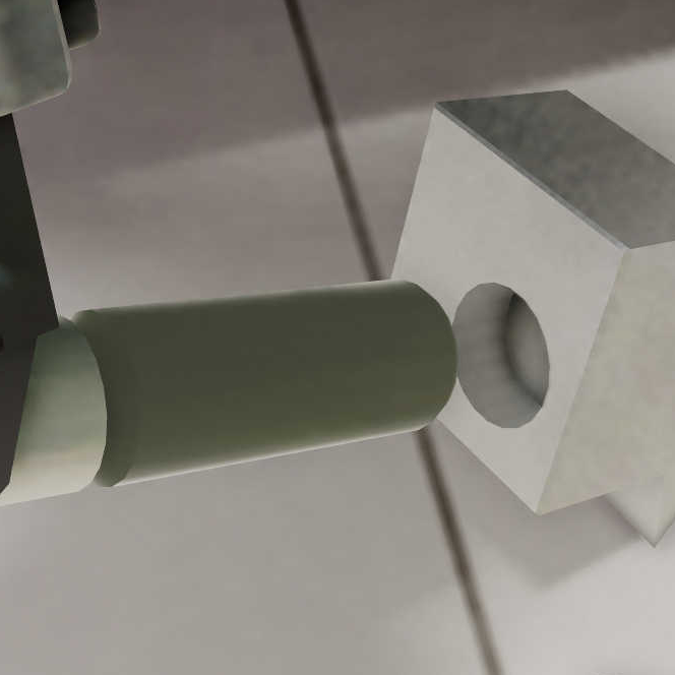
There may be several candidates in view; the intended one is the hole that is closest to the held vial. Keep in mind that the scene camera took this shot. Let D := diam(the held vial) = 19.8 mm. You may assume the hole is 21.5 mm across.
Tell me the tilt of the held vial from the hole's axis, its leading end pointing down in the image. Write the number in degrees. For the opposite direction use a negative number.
3
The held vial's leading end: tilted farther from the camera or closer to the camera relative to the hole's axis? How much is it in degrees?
farther, 4°
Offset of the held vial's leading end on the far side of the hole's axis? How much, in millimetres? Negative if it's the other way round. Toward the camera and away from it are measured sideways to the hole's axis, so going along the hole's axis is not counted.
-11.0
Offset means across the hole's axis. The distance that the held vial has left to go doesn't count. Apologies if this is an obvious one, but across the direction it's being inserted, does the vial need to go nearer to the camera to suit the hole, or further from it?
further
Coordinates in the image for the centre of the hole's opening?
(498, 355)
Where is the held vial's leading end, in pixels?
(413, 353)
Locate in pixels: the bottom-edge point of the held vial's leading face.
(426, 426)
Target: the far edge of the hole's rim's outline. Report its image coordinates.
(453, 365)
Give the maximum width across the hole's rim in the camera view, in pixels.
147 px
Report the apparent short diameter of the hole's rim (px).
94 px
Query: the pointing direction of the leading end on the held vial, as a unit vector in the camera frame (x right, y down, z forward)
[0.75, -0.09, 0.65]
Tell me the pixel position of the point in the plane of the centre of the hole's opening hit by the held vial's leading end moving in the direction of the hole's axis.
(542, 324)
